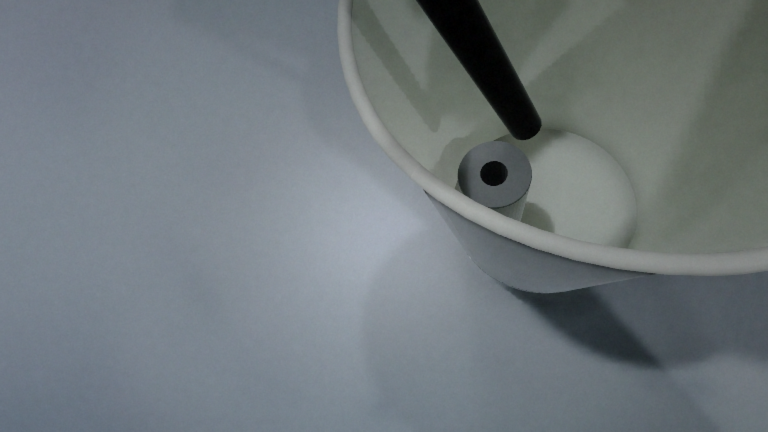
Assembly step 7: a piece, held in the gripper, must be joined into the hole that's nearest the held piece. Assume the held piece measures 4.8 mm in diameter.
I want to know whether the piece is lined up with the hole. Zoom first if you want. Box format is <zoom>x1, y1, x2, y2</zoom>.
<zoom>370, 0, 670, 300</zoom>
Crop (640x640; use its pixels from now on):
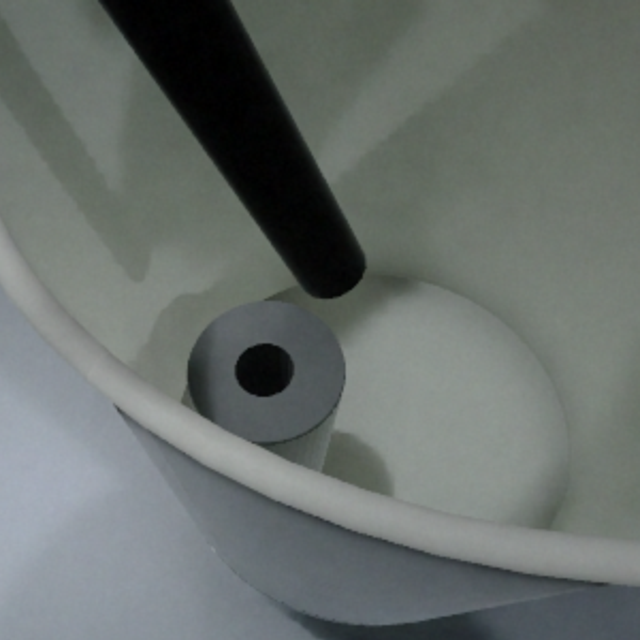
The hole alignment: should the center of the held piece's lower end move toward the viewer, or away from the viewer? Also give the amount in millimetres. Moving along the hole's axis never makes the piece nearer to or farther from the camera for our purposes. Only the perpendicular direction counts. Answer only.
3 mm away
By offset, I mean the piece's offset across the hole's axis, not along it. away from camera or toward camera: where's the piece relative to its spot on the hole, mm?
toward camera, 3 mm
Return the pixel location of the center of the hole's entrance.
(264, 369)
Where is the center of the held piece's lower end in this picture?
(331, 268)
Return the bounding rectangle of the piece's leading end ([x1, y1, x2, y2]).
[298, 237, 366, 299]
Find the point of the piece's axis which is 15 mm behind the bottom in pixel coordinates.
(262, 157)
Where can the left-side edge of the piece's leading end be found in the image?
(298, 272)
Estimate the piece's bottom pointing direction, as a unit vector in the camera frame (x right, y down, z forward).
[0.55, 0.26, 0.79]
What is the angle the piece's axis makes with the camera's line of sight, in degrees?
31
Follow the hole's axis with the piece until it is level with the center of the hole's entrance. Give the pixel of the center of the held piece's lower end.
(309, 402)
